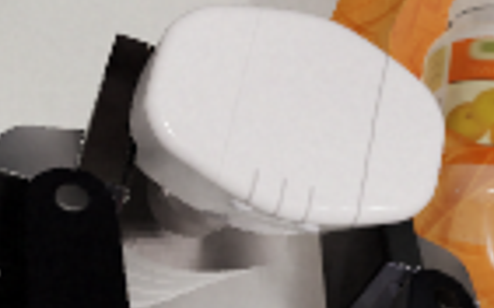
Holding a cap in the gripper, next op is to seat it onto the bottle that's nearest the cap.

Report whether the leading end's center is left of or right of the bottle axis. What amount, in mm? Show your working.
Leading end at [261, 140], bottle at [208, 179]
Gap along the axis ≈ 17.4 mm
Pushed straight on, it lands at [227, 167]
Its miss has a component of 18.1 px right
Scale that way ≈ 4.99 px/mm
Offset = 18.1 / 4.99 = 3.6 mm
So: 3.6 mm right
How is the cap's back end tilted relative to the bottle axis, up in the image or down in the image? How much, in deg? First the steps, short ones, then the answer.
Leading end at [261, 140]
20 mm back along its center line: [308, 114]
If it were straight, that would be at [314, 99]
The difference has a component of 15.8 px down in the image
At about 6.43 px/mm, that's 15.8 / 6.43 = 2.5 mm
Its back end leans asin(2.5 / 20) = 7° that way, so its leading end points up in the image
So: 7° down
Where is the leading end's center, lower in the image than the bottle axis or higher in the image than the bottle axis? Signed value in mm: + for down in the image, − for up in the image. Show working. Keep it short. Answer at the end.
Leading end at [261, 140], bottle at [208, 179]
Gap along the axis ≈ 17.4 mm
Pushed straight on, it lands at [227, 167]
Its miss has a component of 14.4 px up in the image
Scale that way ≈ 5.03 px/mm
Offset = 14.4 / 5.03 = 2.9 mm
So: -2.9
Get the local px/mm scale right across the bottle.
5.1
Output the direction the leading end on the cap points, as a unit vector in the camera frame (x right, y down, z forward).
[-0.35, 0.20, 0.92]
